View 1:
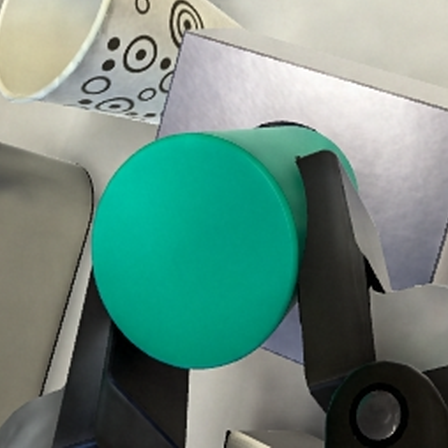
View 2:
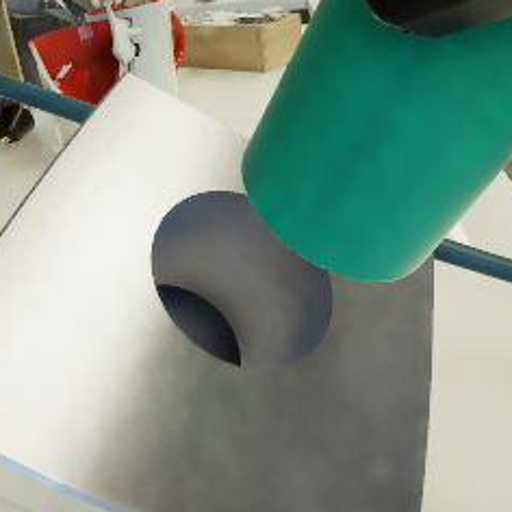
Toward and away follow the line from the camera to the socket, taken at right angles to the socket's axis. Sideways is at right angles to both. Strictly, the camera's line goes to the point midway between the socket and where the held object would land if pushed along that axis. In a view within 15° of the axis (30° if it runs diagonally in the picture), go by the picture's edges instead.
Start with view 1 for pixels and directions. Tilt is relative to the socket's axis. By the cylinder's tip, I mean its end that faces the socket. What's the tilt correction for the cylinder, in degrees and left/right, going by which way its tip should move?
9° left

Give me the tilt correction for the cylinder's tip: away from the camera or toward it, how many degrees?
Toward the camera, 4°

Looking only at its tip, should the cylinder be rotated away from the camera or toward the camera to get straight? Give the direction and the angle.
Toward the camera, 4°

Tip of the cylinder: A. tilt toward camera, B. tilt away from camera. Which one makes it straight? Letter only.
A

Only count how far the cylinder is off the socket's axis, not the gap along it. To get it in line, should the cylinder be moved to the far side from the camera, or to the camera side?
To the far side from the camera, 5.0 mm.

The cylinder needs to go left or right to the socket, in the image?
Left

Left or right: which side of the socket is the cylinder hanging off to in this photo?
right
